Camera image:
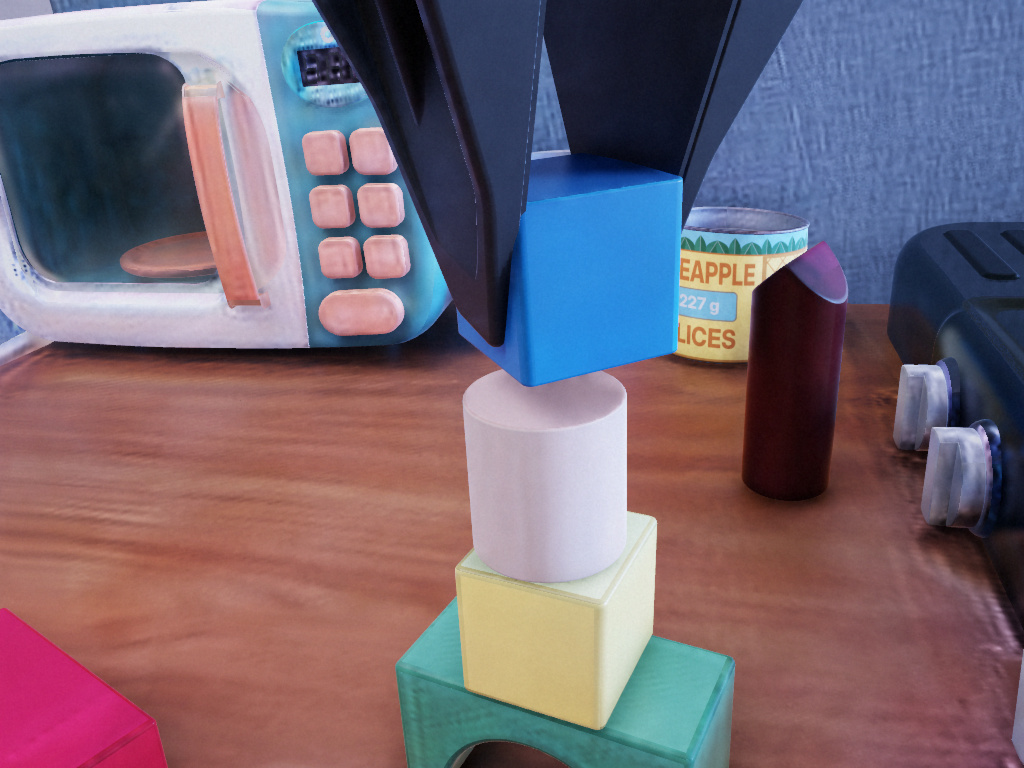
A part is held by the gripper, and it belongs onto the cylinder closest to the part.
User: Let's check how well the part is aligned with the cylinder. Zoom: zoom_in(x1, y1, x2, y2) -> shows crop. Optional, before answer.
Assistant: zoom_in(290, 140, 690, 540)
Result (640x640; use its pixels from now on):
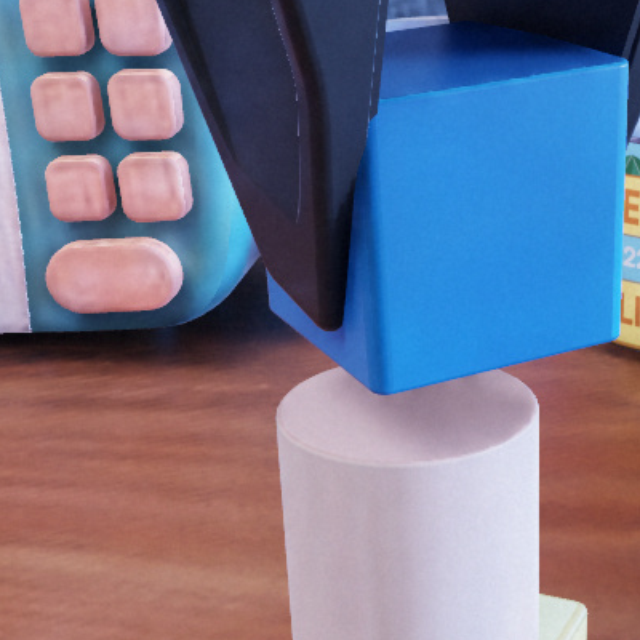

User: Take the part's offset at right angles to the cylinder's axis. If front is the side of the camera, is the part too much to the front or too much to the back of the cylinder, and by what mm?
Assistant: Too much to the back, 3 mm.

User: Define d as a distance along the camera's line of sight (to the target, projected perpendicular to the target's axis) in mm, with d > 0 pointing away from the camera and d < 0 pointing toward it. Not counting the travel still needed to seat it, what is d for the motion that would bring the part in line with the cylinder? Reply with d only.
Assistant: -3

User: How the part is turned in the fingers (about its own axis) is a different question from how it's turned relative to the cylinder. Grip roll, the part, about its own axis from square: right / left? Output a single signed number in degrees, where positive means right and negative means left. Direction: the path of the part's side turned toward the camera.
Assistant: -8.6

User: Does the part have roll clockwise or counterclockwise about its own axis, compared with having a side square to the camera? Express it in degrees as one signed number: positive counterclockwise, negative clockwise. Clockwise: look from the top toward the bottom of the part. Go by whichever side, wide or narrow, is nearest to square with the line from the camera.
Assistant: +27.4

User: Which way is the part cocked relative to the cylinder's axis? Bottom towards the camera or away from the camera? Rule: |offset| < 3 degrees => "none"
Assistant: none

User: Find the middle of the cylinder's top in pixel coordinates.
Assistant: (406,404)

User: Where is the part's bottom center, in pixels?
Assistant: (439,323)

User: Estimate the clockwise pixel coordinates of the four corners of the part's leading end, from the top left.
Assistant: (265,308), (489,261), (628,339), (376,399)

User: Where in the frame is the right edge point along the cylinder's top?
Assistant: (539,400)

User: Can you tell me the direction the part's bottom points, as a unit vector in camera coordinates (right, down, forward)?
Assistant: [0.05, 0.91, 0.41]

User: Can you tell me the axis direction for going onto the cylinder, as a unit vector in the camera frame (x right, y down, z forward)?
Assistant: [0.05, 0.92, 0.40]

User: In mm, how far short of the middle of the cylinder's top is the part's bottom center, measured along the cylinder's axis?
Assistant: 8 mm

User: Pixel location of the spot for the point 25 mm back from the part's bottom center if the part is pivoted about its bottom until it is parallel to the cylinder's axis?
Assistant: (433,93)

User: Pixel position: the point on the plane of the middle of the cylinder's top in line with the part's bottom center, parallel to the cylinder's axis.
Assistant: (440,391)
